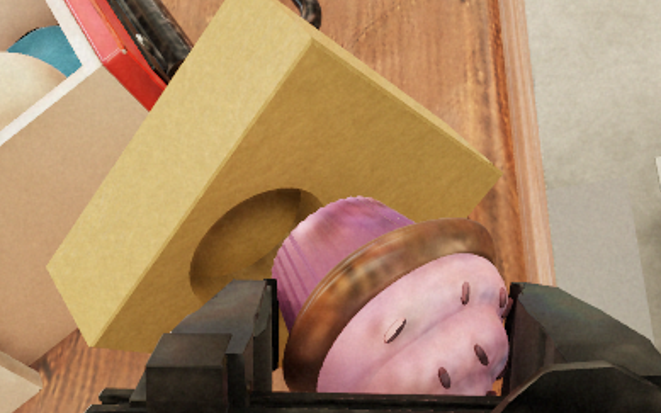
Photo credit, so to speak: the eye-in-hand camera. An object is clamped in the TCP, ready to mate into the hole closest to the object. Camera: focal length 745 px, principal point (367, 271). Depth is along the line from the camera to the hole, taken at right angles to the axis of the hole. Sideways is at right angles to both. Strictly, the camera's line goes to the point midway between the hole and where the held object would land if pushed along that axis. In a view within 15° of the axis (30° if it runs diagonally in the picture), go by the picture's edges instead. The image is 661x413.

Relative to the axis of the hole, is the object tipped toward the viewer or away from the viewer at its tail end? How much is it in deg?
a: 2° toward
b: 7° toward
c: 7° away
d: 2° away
d

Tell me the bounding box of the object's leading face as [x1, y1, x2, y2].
[267, 192, 384, 296]

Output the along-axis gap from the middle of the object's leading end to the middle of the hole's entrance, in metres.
0.022

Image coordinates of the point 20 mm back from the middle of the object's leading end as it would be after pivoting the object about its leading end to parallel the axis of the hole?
(378, 305)

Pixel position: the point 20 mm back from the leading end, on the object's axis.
(378, 308)

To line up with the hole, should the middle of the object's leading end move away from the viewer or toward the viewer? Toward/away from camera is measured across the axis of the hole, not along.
Away

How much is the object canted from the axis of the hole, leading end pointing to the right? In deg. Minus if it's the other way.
1

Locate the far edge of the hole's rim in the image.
(290, 284)

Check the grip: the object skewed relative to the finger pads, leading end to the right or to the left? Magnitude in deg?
35° left

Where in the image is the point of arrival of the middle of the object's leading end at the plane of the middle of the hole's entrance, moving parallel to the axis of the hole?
(279, 190)

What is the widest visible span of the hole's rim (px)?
156

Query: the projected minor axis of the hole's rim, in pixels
96

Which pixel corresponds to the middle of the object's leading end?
(328, 246)

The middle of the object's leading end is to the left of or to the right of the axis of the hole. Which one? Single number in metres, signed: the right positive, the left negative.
0.013

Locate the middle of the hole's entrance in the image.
(261, 251)

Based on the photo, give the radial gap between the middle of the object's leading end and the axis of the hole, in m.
0.019
